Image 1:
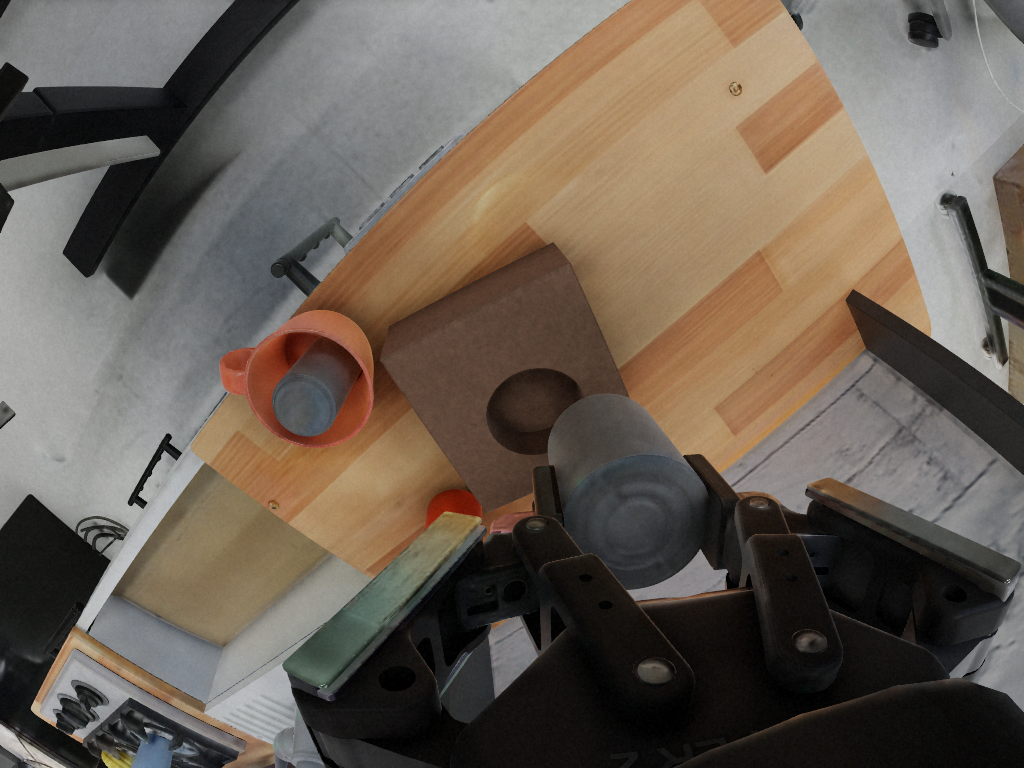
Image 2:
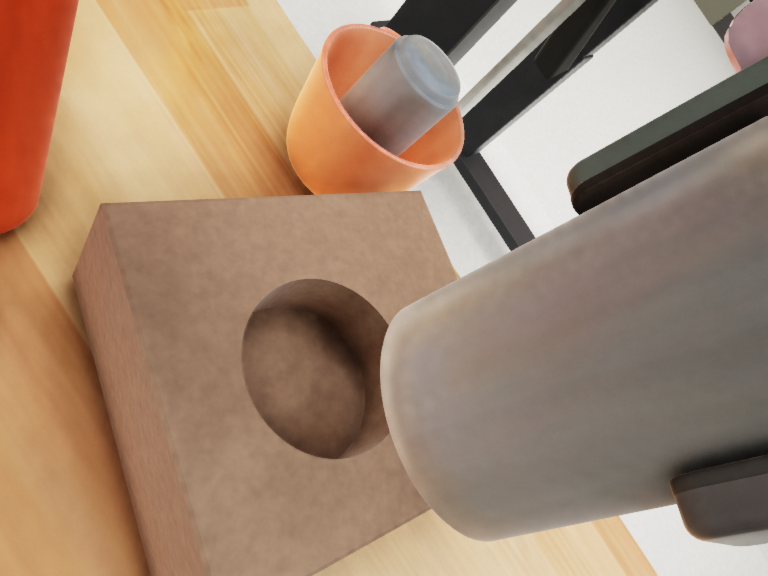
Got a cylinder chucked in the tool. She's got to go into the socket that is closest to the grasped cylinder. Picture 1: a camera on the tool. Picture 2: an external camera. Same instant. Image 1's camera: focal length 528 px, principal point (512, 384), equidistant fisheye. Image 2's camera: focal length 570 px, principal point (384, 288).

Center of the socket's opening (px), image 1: (536, 413)
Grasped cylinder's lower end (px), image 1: (603, 447)
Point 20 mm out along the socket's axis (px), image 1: (543, 438)
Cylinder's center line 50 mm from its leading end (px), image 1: (629, 508)
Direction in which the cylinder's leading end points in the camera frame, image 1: [0.01, -0.25, 0.97]
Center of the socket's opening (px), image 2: (330, 363)
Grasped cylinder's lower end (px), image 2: (459, 413)
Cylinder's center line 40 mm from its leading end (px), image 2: (684, 331)
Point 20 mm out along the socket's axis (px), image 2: (375, 336)
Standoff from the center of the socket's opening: 38.4 mm
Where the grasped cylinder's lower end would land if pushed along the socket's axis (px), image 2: (349, 451)
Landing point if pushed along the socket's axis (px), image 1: (581, 398)
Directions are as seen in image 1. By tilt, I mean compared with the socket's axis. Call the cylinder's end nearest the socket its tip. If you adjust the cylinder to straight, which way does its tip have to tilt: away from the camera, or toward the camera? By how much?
Toward the camera, 15 degrees
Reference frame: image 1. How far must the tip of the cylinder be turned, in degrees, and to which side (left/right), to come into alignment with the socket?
2 degrees, left
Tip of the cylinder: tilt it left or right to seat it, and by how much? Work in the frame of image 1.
Left by 2°
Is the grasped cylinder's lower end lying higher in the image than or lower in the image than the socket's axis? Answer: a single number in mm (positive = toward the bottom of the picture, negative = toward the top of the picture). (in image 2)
20.5
